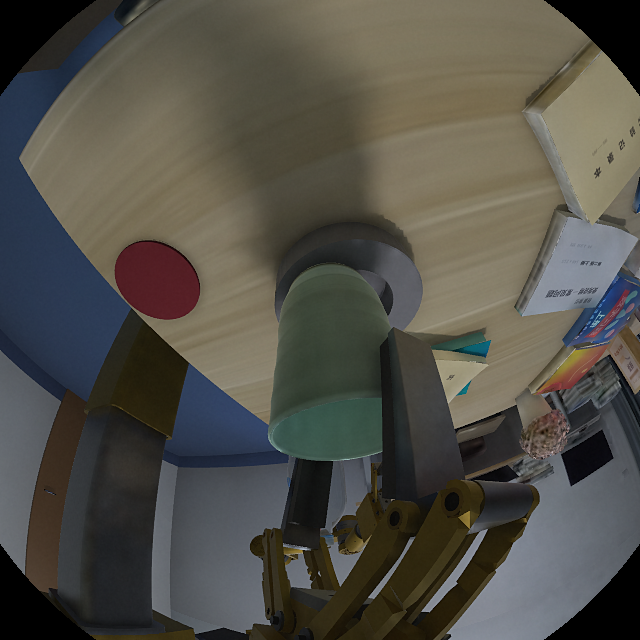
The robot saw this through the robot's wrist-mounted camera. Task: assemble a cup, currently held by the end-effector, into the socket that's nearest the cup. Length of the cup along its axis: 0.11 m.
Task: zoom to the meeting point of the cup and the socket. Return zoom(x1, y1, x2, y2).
zoom(170, 150, 530, 510)
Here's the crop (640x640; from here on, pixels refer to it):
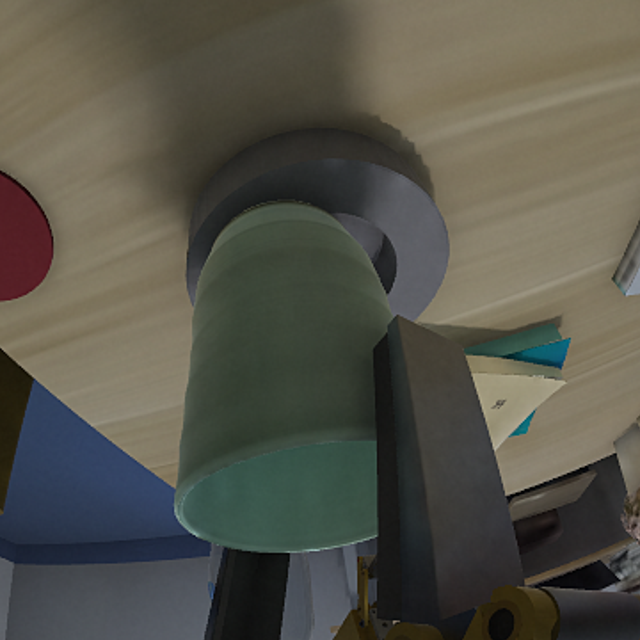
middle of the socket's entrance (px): (322, 280)
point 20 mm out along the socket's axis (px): (329, 311)
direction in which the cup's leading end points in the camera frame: [-0.06, -0.69, 0.72]
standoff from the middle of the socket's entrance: 5.1 mm
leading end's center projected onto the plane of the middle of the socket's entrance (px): (280, 253)
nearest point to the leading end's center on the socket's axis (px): (323, 287)
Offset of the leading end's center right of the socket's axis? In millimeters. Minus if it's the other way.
-16.1
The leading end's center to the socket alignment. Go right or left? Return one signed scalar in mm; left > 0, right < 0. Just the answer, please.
-16.1
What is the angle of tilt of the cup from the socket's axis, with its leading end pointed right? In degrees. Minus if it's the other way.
0.3
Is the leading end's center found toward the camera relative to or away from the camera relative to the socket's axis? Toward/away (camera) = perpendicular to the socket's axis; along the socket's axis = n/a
toward
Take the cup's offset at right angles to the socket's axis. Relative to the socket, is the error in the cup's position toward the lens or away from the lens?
Toward the lens
